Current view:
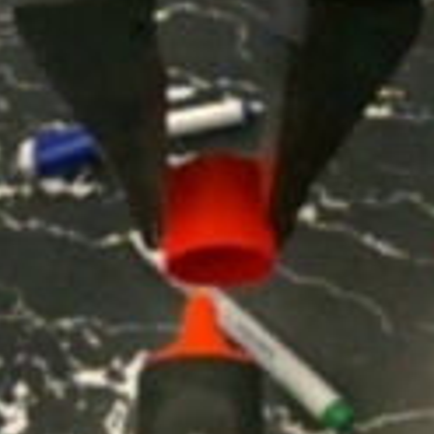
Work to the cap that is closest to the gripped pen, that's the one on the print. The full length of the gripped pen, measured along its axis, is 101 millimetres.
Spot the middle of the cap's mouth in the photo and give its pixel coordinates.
(218, 266)

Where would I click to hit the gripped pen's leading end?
(201, 291)

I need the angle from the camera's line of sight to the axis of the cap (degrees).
51

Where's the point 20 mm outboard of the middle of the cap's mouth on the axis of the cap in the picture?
(220, 336)

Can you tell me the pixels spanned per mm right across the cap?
4.2

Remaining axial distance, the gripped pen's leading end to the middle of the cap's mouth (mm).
6.0 mm

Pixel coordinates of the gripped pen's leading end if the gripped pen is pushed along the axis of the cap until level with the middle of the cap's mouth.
(201, 271)

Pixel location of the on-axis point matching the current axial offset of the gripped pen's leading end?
(219, 286)

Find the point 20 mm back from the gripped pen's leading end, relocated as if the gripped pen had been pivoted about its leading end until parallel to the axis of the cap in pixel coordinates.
(201, 363)

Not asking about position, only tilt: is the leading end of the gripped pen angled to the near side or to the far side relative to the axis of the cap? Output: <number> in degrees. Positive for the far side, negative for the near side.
10

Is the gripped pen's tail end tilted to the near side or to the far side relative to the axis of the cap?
near side

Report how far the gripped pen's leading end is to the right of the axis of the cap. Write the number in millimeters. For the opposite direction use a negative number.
-4.2

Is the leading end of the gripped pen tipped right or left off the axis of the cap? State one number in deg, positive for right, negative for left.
1

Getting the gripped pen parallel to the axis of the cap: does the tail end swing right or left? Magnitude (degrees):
1° right

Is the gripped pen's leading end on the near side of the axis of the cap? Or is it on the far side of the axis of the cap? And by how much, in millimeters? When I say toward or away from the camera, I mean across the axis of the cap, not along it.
1.8 mm to the far side

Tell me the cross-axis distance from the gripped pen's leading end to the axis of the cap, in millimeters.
4.6
